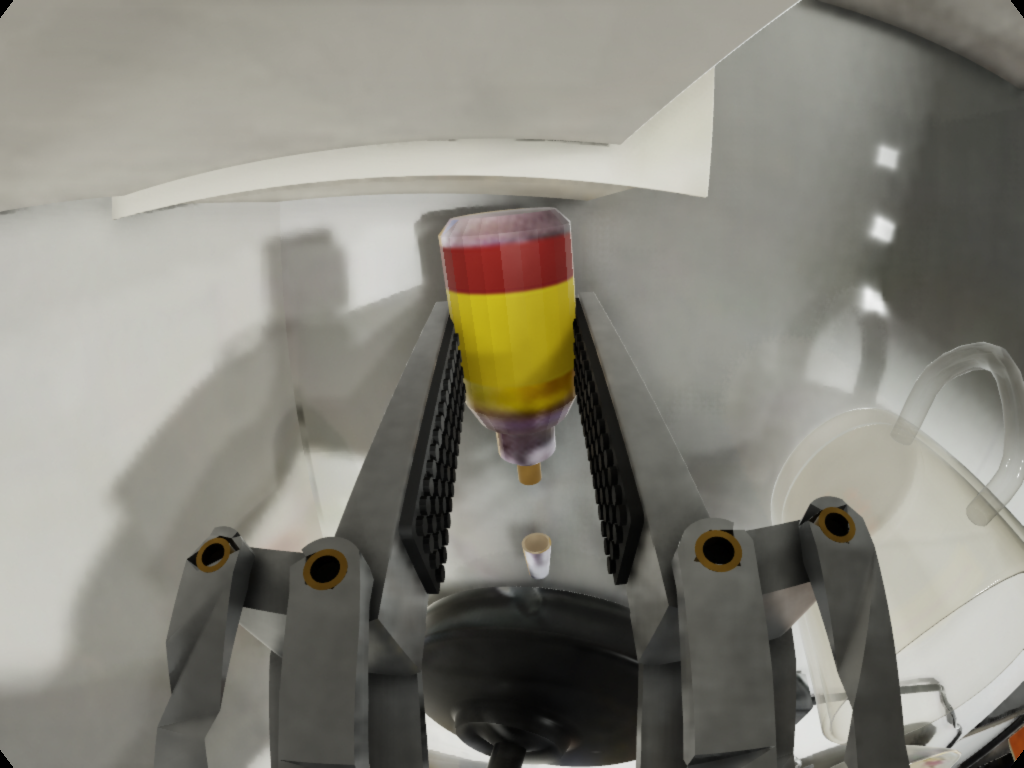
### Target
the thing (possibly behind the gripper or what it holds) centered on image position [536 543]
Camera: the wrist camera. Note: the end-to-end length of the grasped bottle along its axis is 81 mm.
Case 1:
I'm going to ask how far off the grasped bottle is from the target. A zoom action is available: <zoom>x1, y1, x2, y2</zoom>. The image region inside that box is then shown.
<zoom>420, 370, 630, 580</zoom>
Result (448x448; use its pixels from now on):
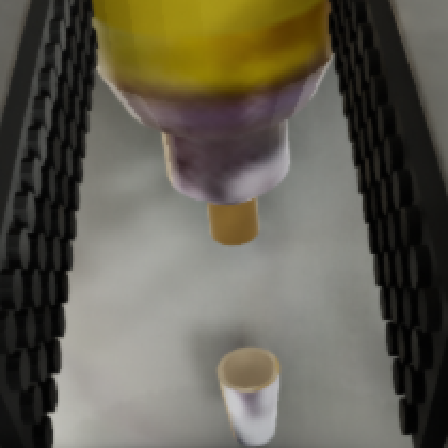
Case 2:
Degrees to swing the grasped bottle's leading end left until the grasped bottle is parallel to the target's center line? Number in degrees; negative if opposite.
0
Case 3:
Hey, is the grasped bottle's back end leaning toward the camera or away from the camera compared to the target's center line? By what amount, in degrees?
1 deg toward
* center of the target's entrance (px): (248, 369)
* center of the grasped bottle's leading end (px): (234, 230)
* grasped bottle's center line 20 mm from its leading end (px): (223, 116)
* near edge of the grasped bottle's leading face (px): (236, 245)
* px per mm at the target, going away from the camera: 4.2
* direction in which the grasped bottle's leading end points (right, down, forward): [0.10, 0.90, 0.43]
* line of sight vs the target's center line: 44 deg
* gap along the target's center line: 30.0 mm
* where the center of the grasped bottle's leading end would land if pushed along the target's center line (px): (247, 368)
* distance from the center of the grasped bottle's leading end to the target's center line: 0.3 mm
